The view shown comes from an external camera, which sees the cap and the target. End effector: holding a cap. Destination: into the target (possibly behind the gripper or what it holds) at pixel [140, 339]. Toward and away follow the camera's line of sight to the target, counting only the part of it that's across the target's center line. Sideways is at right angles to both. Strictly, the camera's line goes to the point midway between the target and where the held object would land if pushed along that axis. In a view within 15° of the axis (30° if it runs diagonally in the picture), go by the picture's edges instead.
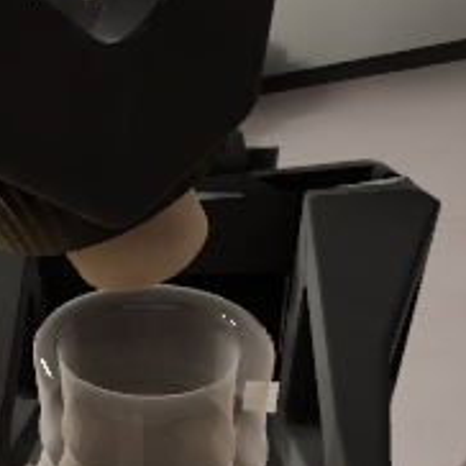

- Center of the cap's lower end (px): (140, 248)
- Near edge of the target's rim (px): (141, 394)
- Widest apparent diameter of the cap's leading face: 137 px
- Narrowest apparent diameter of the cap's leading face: 80 px
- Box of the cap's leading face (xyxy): [81, 204, 210, 295]
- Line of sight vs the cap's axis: 48°
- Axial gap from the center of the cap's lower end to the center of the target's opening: 0.0149 m
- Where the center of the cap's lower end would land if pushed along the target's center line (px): (141, 338)
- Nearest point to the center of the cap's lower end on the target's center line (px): (140, 249)
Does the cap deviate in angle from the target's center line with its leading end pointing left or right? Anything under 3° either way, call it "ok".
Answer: Right
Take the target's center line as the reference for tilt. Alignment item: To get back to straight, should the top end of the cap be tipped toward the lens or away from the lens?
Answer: The top end should be tipped 16° away from the lens.
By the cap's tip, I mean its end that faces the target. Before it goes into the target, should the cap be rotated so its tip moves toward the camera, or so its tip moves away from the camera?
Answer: It should be rotated so its tip moves toward the camera.
